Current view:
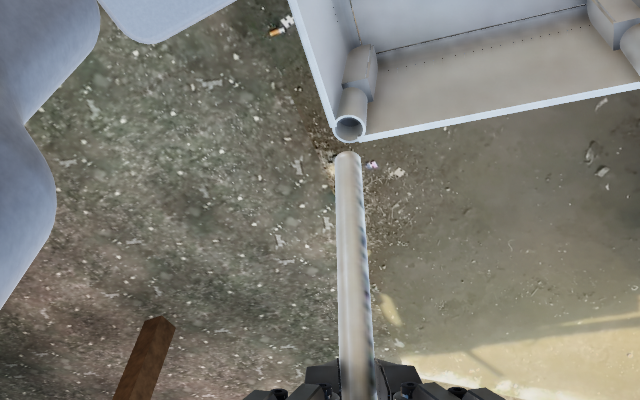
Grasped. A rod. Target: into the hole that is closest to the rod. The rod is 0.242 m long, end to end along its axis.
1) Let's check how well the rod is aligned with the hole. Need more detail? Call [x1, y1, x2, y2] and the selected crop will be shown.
[240, 110, 390, 260]
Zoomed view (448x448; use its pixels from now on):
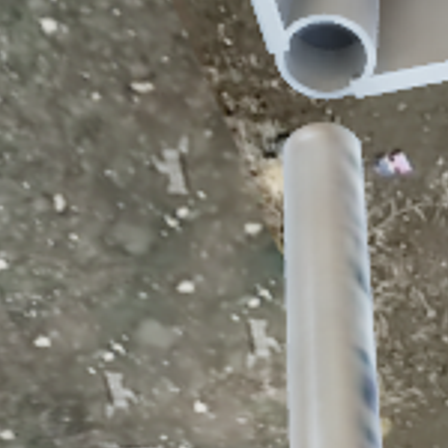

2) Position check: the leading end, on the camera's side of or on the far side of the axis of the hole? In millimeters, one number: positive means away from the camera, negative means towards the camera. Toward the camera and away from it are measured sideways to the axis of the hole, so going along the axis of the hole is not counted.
13.4

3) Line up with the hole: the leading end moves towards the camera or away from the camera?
towards

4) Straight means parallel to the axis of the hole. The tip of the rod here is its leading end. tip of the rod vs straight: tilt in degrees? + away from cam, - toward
-7°

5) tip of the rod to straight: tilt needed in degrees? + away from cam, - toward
+7°

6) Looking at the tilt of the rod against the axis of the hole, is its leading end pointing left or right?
left

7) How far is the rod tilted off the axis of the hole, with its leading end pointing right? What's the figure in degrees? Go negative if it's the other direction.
-6

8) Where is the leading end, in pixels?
(321, 150)

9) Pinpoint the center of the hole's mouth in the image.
(325, 57)

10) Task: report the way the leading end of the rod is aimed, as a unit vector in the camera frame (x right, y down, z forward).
[0.00, -0.74, 0.68]

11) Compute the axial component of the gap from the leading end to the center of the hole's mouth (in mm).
10.2

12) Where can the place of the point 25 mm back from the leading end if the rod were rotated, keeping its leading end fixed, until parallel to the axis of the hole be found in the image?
(313, 236)

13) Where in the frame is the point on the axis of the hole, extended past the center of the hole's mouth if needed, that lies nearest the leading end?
(322, 89)

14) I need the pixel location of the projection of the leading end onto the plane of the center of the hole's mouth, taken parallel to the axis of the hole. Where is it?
(324, 118)
